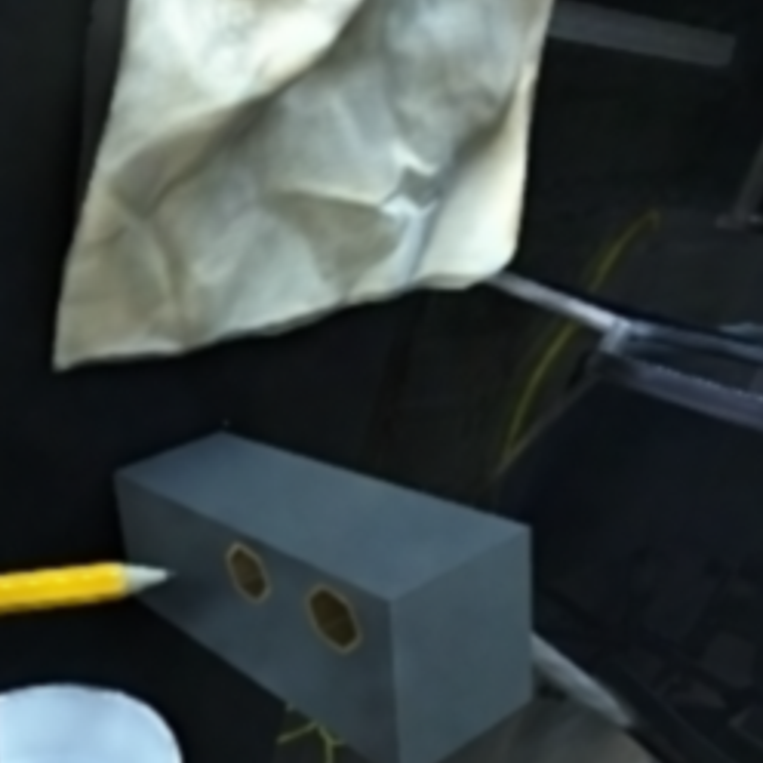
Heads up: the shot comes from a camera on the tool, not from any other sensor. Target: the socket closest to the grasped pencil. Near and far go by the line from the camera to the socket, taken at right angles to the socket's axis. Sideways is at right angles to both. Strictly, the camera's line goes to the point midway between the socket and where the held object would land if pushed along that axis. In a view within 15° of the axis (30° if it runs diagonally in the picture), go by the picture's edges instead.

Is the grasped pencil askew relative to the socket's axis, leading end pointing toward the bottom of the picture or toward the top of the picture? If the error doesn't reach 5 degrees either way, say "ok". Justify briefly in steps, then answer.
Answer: Leading end at x=175, y=574
30 mm back along its center line: x=48, y=588
If it were straight, that would be at x=60, y=625
The difference has a component of 38.7 px toward the top of the picture
At about 4.8 px/mm, that's 38.7 / 4.8 = 8.1 mm
Its tail end leans asin(8.1 / 30) = 16° that way, so its leading end points toward the bottom of the picture
Final answer: Down
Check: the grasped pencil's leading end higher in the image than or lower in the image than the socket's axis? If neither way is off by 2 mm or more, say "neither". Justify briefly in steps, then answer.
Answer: Leading end at x=175, y=574, socket at x=247, y=573
Gap along the axis ≈ 17.8 mm
Pushed straight in, it lands at x=237, y=546
Its miss has a component of 28.9 px toward the top of the picture
Scale that way ≈ 4.42 px/mm
Offset = 28.9 / 4.42 = 6.5 mm
Final answer: Higher
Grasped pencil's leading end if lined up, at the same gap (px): x=186, y=602
